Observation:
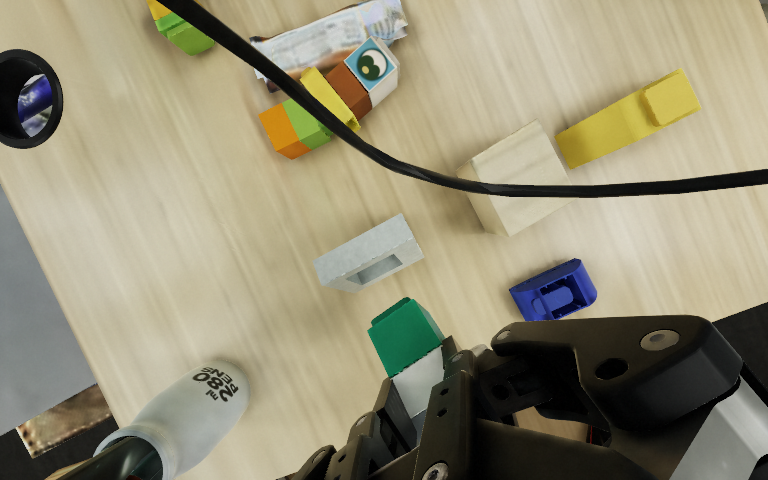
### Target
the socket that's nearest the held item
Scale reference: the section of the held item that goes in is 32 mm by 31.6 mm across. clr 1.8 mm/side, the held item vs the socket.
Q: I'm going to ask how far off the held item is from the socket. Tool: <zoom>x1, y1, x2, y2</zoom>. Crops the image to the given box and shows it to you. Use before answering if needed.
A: <zoom>300, 210, 530, 440</zoom>
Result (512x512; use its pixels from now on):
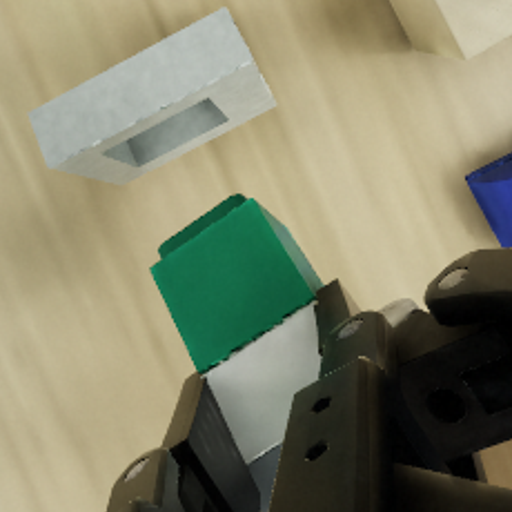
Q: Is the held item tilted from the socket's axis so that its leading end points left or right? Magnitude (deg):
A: left, 4 degrees
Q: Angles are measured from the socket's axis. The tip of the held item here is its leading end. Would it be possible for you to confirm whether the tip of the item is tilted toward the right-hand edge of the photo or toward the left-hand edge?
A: It is tilted toward the left-hand edge.
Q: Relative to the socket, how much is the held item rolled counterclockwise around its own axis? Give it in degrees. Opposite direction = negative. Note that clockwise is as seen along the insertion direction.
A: 3
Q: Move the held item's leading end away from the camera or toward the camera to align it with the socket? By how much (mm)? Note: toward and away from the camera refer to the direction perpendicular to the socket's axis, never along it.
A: Hard to tell from this view: somewhere between 9.0 mm away and 21.0 mm away. I'd look again from closer, or from another side.
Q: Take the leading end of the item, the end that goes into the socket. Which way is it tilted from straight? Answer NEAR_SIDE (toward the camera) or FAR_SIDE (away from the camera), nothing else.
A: FAR_SIDE
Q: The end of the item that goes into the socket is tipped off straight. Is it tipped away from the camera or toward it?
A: away
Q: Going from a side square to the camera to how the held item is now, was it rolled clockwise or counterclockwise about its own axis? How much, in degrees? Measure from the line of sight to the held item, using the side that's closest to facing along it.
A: counterclockwise, 13 degrees
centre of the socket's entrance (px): [169, 135]
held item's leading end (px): [213, 230]
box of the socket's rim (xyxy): [98, 96, 230, 167]
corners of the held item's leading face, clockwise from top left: [152, 249], [237, 189], [268, 213], [192, 265]
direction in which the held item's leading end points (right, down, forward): [-0.44, -0.69, 0.57]
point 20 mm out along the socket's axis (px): [196, 194]
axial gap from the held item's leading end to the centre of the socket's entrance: 33.1 mm
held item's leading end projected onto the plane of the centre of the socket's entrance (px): [165, 123]
